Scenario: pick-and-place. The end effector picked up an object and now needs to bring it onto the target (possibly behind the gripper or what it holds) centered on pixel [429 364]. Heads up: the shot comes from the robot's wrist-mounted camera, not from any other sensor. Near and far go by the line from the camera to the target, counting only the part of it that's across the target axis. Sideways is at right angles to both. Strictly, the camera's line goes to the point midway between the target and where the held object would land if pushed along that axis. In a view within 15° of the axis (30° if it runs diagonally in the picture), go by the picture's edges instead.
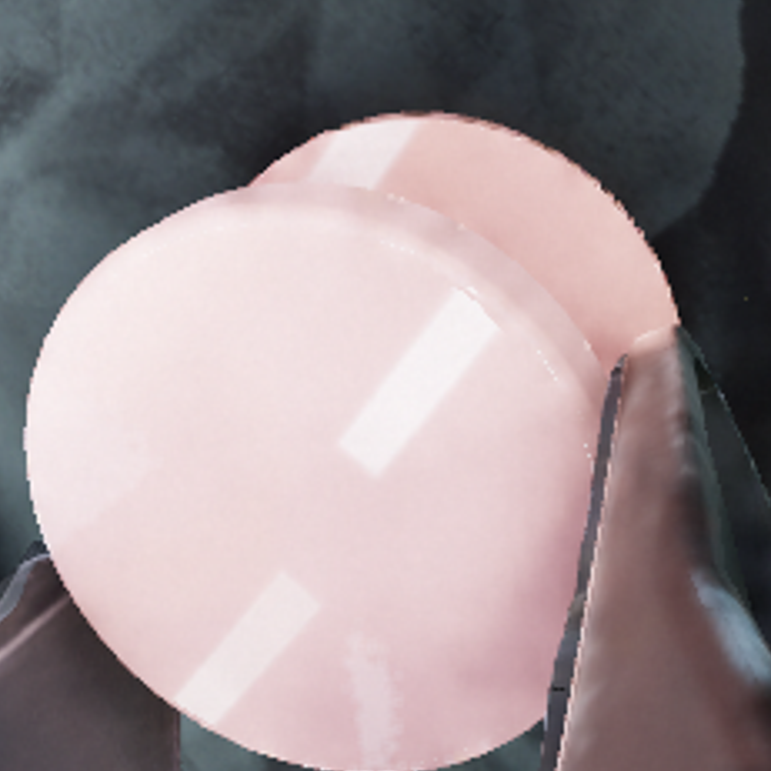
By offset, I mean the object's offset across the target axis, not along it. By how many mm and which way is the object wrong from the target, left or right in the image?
3.3 mm left
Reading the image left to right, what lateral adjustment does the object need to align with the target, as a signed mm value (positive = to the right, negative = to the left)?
+3.3 mm
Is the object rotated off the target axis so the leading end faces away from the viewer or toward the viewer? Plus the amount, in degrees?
Away, 1°
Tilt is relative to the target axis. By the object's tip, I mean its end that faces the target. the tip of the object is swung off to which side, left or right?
right
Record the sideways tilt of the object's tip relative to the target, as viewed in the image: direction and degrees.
Right, 5°
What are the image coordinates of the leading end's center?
(329, 482)
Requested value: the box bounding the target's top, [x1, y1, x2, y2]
[192, 118, 680, 575]
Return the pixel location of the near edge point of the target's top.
(546, 147)
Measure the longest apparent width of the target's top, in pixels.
503 px
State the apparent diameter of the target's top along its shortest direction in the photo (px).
448 px
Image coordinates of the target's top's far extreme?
(330, 545)
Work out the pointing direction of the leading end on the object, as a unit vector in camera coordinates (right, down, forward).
[0.31, -0.34, 0.89]
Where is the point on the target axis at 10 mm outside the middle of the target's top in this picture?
(409, 403)
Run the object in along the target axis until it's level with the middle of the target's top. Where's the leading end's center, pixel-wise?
(402, 353)
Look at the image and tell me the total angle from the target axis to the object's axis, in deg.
5°
